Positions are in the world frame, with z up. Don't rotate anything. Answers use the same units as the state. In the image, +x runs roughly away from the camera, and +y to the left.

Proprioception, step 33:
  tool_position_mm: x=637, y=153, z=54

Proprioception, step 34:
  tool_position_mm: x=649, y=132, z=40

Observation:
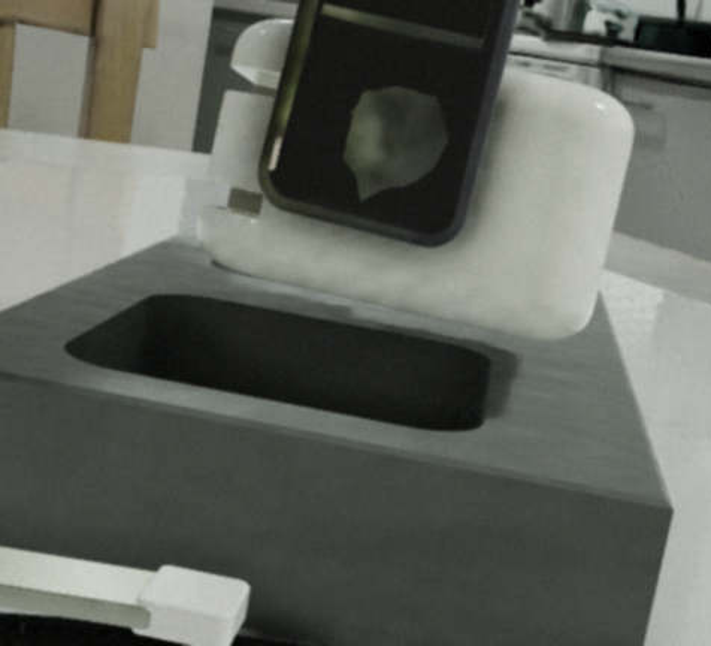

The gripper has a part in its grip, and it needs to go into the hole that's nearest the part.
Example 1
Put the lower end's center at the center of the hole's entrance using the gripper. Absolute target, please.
x=645, y=143, z=33
